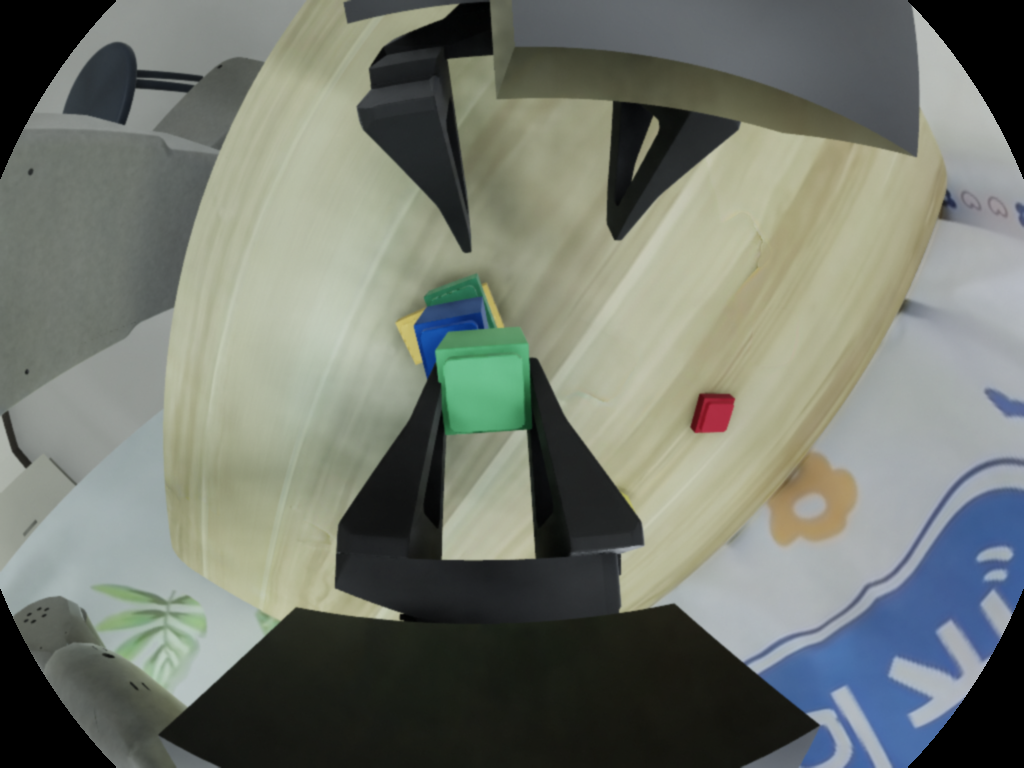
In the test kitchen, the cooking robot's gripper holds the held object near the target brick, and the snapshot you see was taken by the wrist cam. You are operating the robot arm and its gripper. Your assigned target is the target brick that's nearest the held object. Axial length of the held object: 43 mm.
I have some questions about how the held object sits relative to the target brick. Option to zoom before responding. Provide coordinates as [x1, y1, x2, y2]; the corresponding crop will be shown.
[340, 250, 580, 490]
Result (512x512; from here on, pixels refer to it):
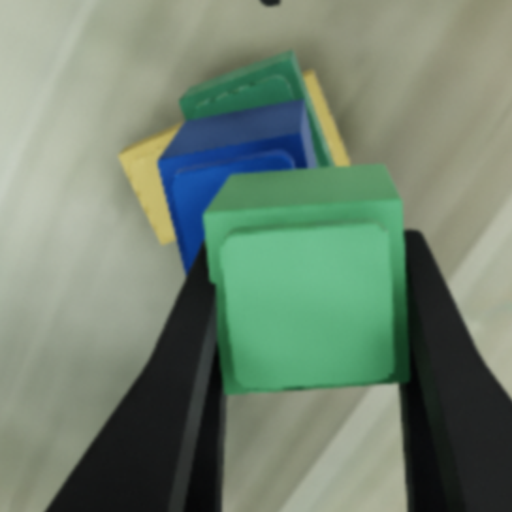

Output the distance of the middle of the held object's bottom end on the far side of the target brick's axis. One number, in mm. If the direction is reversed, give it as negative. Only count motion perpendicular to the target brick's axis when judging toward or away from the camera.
+0.6

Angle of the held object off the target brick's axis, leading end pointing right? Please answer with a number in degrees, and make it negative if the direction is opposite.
+1

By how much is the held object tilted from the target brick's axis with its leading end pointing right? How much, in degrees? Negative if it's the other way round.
+1

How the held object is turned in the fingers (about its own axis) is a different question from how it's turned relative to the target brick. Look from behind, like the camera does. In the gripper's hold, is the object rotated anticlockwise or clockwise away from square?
It's rotated anticlockwise by 4 degrees.

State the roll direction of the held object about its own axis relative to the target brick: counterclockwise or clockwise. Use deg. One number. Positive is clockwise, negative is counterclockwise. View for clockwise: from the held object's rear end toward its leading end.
+6

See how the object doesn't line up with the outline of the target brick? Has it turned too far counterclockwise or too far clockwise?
clockwise

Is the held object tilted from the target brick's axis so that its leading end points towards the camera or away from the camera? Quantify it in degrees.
7 deg away

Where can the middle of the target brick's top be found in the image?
[240, 223]

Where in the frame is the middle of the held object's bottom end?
[312, 243]

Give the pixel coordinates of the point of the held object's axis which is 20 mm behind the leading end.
[310, 269]

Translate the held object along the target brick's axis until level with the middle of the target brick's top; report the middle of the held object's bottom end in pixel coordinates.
[312, 235]
